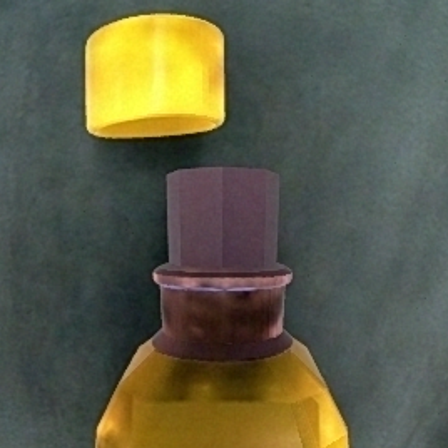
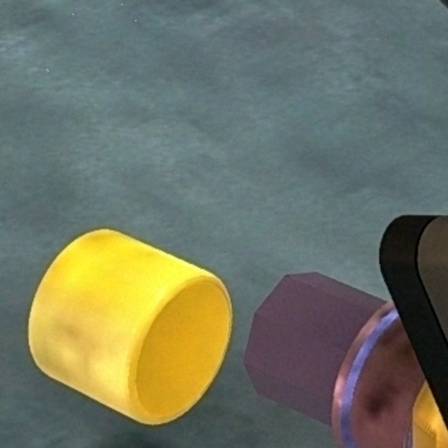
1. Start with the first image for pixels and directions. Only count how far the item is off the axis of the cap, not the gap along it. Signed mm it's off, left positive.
-14.4 mm
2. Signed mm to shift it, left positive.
14.4 mm
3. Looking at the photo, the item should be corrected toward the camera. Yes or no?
No
